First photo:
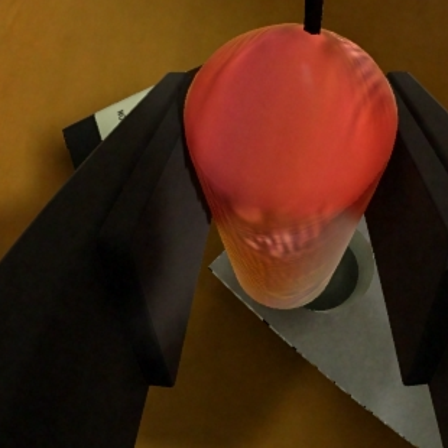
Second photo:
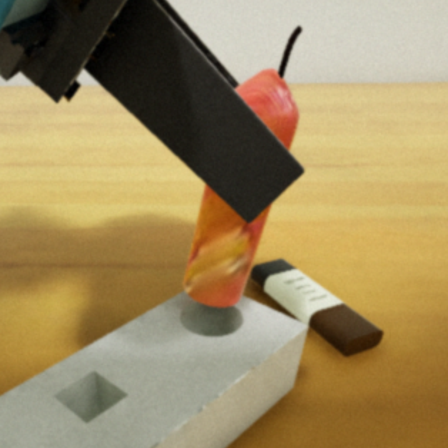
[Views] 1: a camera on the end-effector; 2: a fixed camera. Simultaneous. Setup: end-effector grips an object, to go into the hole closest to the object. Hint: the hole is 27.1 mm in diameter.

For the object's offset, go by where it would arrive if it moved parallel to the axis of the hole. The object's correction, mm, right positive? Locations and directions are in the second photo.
1 mm

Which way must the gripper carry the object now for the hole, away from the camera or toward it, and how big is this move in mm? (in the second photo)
Toward the camera, 12 mm.

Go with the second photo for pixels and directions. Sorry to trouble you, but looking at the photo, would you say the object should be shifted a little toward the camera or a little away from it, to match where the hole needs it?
toward

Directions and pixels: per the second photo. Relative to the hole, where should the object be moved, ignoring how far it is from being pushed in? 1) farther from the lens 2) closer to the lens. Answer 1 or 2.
2

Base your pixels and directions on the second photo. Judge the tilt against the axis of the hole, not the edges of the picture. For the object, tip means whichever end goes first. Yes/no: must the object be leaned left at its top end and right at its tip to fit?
yes
